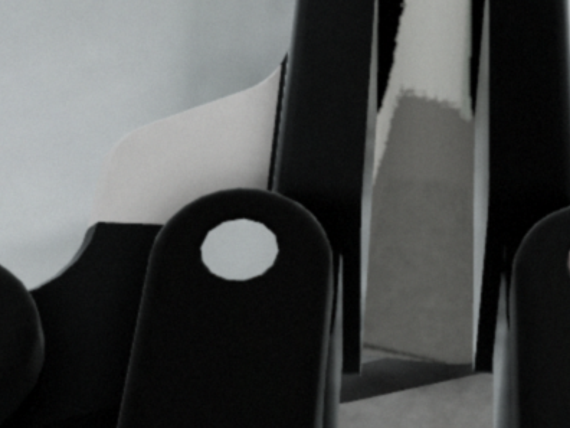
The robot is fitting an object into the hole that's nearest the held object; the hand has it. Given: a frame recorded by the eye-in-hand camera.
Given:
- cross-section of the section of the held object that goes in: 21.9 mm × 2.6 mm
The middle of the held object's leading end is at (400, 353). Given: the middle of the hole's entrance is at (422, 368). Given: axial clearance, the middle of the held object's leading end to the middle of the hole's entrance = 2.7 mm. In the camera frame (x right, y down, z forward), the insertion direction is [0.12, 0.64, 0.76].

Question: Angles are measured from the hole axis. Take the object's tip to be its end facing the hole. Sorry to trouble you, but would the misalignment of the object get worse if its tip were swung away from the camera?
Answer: Yes

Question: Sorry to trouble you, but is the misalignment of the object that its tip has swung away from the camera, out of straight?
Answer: Yes

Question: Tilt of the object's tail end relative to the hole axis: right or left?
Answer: right

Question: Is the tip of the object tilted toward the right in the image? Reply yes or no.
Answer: no

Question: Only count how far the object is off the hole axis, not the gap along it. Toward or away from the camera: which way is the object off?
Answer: Away from the camera

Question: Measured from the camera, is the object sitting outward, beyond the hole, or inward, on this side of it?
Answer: Outward

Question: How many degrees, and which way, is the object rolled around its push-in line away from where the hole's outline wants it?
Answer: 17° clockwise.

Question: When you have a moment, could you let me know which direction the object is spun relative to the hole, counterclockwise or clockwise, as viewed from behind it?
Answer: Clockwise
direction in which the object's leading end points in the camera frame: [-0.03, 0.60, 0.80]
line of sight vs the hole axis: 30°
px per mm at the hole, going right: 8.8
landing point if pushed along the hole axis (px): (403, 364)
